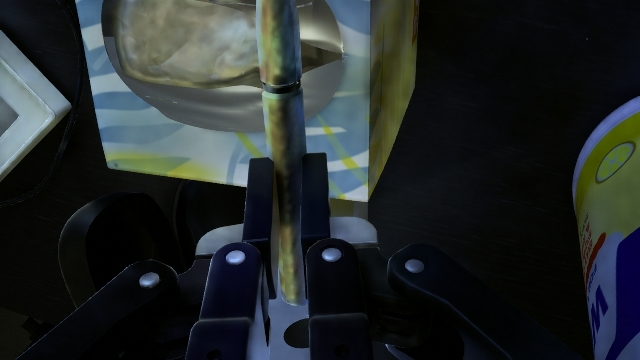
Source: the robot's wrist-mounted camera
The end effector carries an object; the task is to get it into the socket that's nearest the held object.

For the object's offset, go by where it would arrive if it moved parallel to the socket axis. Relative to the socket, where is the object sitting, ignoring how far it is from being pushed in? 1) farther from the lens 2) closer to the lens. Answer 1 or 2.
2
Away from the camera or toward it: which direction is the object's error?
Toward the camera.
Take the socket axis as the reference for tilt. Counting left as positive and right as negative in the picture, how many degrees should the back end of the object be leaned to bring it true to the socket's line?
6°
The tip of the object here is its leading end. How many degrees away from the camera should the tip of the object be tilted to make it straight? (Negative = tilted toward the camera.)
-7°
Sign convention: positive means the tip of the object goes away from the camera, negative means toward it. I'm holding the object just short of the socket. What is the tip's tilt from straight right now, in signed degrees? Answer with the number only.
7
